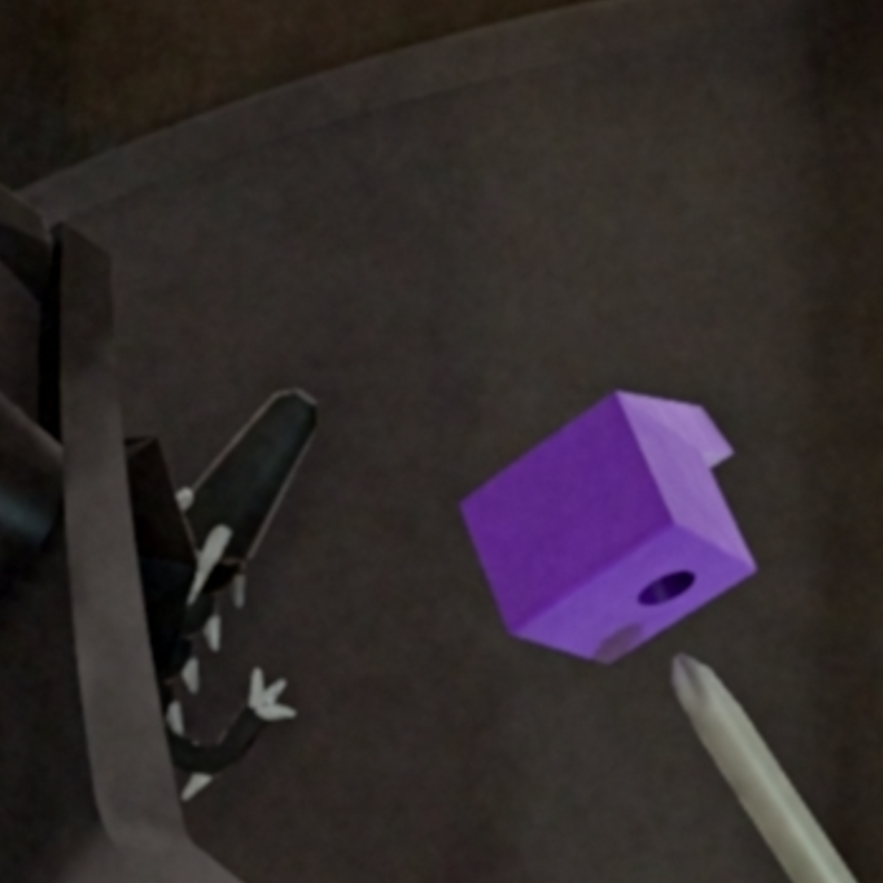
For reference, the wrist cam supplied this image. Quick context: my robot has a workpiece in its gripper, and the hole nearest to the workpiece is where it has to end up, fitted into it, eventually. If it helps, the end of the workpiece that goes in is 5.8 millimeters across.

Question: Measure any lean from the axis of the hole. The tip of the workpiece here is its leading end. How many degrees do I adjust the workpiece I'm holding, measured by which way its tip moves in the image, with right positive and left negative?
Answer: 7°

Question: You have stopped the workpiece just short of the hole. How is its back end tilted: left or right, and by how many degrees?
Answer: Right, 7°

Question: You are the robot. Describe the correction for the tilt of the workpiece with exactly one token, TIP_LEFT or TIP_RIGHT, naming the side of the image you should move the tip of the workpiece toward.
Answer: TIP_RIGHT

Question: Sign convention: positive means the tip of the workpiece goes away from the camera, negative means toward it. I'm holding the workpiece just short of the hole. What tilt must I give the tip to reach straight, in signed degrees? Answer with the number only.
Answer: -10

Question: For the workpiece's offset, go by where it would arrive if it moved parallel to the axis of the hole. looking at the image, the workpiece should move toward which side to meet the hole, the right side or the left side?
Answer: the right side

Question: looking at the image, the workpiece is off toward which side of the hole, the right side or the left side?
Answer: the left side

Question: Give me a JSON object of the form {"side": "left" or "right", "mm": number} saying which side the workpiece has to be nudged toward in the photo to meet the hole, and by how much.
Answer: {"side": "right", "mm": 2.1}
